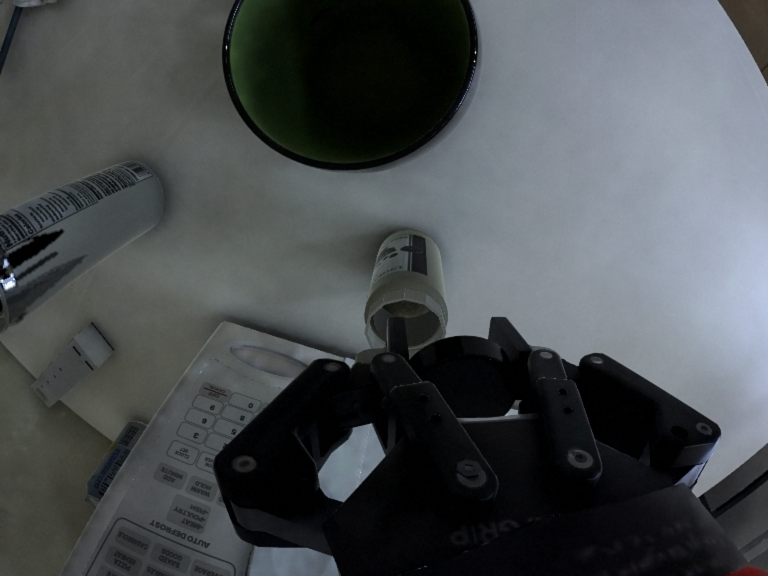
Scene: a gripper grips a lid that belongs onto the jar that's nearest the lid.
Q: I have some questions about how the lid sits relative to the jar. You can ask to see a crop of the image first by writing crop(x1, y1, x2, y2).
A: crop(380, 210, 650, 480)
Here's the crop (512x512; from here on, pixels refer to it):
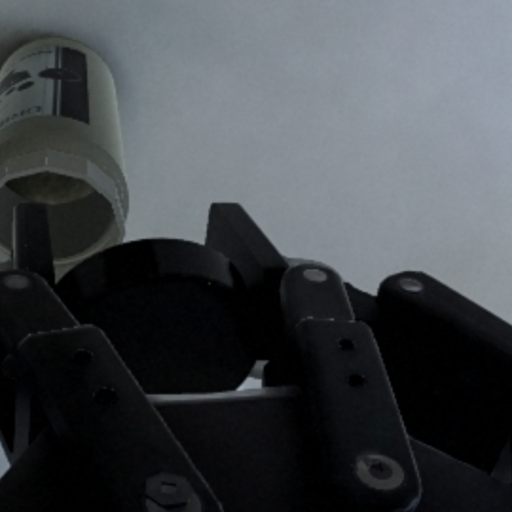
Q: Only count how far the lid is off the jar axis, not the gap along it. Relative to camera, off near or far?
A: Near
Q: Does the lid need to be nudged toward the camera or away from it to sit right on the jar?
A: Away from it
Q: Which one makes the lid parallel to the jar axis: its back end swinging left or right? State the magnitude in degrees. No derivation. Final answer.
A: 5° left
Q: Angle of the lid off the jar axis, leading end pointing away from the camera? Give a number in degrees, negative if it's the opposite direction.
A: -2
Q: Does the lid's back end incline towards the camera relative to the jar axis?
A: No
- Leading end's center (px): (145, 322)
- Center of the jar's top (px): (47, 233)
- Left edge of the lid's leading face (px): (38, 331)
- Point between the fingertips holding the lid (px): (124, 236)
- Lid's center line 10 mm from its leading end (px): (152, 356)
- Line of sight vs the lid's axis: 45°
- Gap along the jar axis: 36 mm
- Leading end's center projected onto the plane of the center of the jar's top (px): (134, 226)
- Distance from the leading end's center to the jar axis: 22 mm
